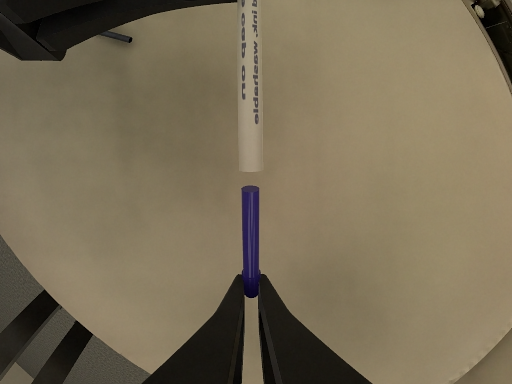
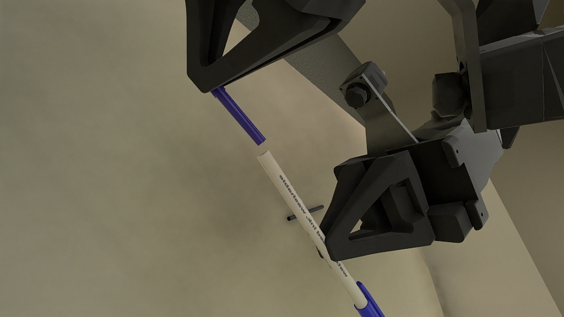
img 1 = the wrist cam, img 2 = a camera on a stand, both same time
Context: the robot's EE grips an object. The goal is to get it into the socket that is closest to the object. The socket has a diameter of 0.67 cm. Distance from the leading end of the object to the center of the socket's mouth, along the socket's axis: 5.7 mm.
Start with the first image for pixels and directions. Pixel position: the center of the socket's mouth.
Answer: [251, 169]

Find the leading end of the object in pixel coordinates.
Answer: [250, 188]

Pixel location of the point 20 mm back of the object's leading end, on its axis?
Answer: [250, 239]

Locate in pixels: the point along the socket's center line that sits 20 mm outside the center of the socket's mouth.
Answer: [252, 224]

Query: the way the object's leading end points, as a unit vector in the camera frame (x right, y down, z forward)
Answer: [0.00, -0.92, -0.40]

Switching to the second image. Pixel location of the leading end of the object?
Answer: [262, 142]

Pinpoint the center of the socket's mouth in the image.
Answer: [262, 153]

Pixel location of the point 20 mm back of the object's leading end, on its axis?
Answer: [239, 115]

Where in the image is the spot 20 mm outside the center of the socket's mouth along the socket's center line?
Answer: [243, 124]

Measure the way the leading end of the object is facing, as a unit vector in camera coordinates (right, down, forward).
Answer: [0.65, 0.76, 0.05]

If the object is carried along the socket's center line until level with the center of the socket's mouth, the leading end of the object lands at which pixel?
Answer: [267, 151]

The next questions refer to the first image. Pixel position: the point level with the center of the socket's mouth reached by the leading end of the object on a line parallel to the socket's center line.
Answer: [250, 171]

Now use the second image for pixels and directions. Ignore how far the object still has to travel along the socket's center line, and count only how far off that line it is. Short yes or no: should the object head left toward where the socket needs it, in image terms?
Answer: Yes

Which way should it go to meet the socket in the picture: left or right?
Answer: Left

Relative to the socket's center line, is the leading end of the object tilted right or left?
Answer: Right

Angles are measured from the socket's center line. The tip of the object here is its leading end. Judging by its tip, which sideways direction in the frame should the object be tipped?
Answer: Left

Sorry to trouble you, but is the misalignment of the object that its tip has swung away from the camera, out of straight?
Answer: No

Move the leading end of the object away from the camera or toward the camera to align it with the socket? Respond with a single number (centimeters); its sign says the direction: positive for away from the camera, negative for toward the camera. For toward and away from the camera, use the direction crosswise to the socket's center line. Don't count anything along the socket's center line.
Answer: 0.22

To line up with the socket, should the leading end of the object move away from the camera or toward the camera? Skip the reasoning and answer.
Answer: Away
